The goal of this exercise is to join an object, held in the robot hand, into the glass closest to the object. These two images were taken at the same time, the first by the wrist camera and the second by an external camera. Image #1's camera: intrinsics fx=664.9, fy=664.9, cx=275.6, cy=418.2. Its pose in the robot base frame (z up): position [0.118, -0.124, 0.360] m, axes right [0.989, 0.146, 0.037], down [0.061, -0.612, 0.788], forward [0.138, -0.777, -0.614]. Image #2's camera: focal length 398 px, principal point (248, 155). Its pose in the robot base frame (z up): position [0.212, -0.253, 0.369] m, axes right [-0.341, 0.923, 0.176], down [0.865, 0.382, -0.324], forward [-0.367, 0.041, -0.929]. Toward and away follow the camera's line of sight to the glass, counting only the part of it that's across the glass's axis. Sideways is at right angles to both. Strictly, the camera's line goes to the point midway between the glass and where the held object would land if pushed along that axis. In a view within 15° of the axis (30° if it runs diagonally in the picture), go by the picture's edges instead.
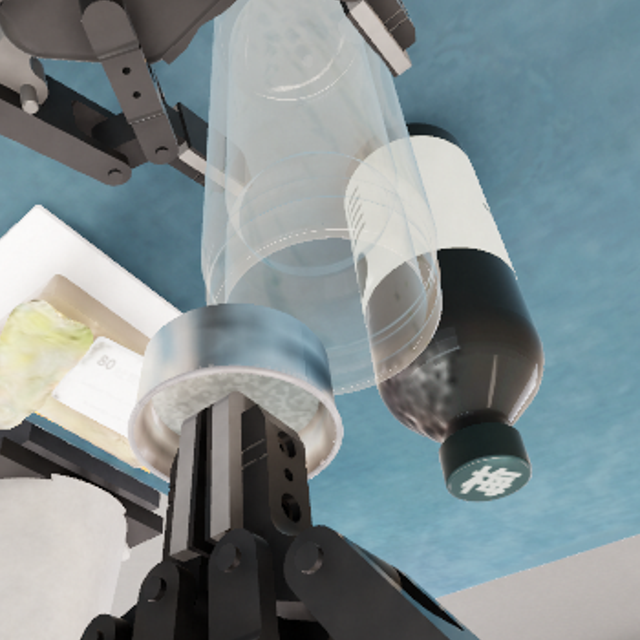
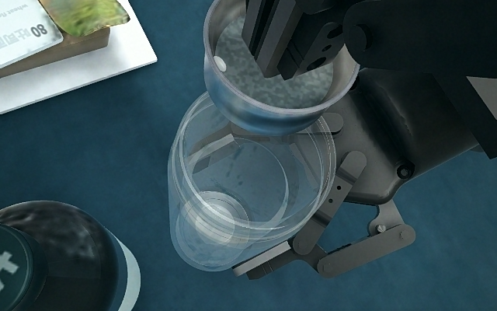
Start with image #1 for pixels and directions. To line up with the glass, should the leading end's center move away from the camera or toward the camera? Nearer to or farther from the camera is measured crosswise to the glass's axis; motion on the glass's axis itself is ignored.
toward
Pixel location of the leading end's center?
(236, 372)
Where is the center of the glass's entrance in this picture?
(325, 323)
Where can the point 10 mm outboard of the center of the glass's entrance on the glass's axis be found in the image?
(328, 351)
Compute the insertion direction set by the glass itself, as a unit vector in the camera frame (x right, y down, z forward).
[-0.04, -0.79, 0.61]
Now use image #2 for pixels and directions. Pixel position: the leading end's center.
(269, 75)
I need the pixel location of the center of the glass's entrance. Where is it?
(258, 149)
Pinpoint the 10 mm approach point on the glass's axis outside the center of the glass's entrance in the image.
(264, 139)
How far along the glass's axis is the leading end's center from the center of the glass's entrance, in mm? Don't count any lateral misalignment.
13.0 mm
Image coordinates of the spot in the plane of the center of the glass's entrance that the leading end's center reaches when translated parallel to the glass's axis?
(261, 92)
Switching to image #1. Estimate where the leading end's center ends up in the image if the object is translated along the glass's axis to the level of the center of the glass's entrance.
(236, 335)
